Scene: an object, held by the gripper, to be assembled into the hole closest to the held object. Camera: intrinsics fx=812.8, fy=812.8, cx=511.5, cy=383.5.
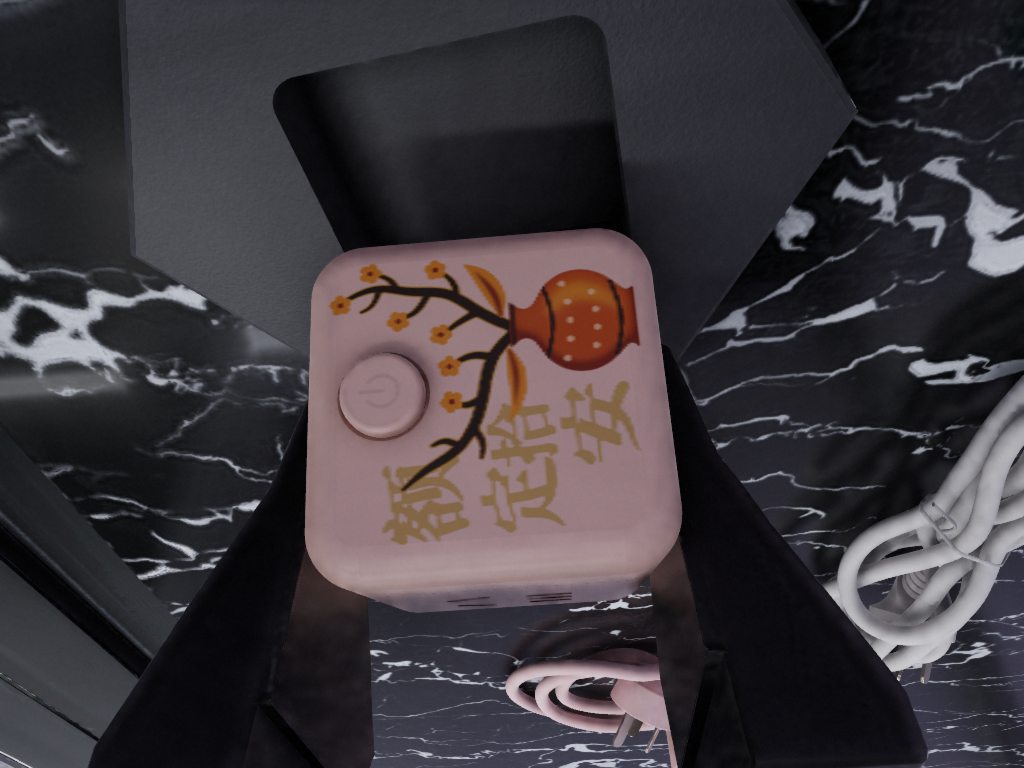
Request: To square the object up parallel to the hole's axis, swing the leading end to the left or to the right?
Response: Right
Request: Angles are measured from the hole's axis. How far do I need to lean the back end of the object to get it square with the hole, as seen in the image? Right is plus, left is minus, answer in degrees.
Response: -2°
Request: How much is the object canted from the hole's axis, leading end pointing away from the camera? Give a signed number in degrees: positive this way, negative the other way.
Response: -20
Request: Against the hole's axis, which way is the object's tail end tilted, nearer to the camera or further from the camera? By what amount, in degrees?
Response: Further, 20 degrees
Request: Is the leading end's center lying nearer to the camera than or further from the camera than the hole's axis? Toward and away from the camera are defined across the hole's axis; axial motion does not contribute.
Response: Further
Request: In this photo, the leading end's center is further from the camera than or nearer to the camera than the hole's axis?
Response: Further
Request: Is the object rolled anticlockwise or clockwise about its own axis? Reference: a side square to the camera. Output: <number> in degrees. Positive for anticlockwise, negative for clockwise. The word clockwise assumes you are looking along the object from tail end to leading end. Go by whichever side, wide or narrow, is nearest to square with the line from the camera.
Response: 4
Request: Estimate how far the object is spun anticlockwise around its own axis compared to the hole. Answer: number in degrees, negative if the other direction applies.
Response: -7
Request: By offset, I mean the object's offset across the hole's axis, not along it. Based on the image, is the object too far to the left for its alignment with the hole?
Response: No
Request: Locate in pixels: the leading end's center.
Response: (490, 300)
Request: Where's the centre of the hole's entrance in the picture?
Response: (470, 189)
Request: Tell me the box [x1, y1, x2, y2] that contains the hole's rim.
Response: [260, 7, 636, 319]
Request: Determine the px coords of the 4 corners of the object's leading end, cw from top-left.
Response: (332, 243), (621, 218), (607, 342), (397, 358)
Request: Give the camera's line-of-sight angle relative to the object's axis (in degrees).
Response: 64 degrees
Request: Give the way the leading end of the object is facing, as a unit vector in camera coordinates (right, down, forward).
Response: [-0.06, -0.94, 0.34]
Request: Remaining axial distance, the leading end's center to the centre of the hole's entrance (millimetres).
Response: 12 mm
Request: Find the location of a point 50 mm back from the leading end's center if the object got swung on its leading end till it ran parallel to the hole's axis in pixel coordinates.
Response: (495, 520)
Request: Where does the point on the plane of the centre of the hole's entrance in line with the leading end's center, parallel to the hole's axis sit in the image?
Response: (490, 259)
